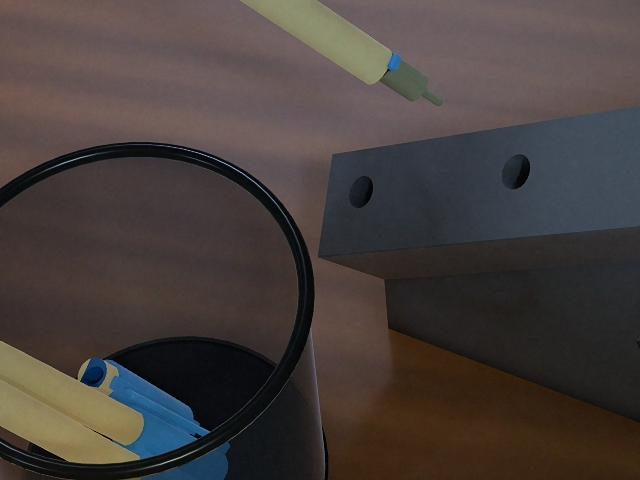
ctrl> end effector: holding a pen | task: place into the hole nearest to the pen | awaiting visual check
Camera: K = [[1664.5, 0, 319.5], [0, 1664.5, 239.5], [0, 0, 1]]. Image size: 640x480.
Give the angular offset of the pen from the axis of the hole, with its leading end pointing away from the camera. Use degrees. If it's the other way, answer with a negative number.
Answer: -13
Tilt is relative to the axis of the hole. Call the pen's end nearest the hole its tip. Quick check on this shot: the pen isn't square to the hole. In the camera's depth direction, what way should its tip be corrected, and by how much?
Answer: Away from the camera, 13°
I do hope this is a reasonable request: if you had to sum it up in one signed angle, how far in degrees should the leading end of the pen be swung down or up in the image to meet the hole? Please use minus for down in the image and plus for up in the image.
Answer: +8°
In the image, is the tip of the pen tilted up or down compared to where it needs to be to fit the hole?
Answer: down
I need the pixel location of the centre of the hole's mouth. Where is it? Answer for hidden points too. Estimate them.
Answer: [515, 171]
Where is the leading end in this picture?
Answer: [441, 103]
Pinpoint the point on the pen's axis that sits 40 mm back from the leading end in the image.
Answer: [305, 13]
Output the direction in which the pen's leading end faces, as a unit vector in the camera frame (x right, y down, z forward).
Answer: [0.76, 0.45, 0.47]
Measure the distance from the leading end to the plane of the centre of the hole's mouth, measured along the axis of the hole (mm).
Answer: 28.1 mm
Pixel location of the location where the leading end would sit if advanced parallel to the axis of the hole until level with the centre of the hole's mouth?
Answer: [522, 140]
